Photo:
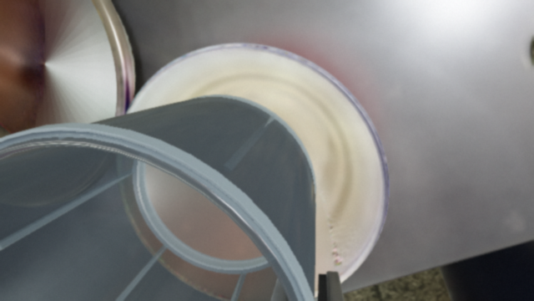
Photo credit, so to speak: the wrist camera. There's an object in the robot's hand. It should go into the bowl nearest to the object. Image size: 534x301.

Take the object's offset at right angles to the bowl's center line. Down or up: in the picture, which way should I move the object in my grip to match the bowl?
down

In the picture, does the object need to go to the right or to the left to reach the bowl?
It needs to go to the right.

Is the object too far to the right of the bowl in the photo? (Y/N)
N

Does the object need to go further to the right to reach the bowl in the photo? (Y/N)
Y
